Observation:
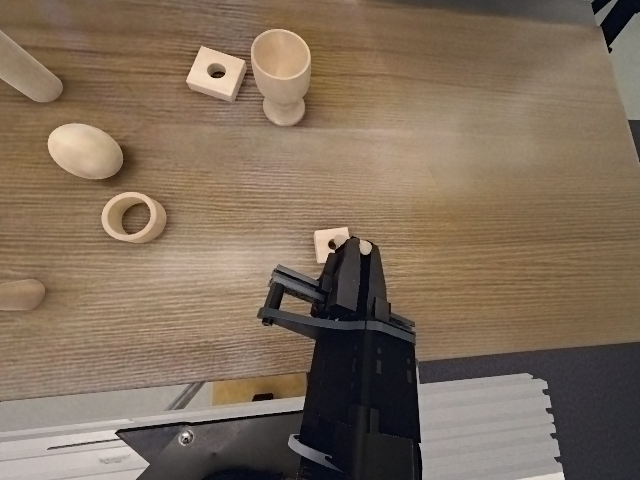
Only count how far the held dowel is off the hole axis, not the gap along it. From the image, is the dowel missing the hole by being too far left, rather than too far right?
No
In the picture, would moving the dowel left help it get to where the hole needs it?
Yes
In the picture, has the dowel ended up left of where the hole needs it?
No
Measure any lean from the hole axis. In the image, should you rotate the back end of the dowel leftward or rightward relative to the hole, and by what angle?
Leftward, 10°
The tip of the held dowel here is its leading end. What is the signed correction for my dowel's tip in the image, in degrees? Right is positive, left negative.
10°
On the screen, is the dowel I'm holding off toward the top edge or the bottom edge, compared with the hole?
top
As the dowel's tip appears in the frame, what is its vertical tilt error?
Tip tilted up
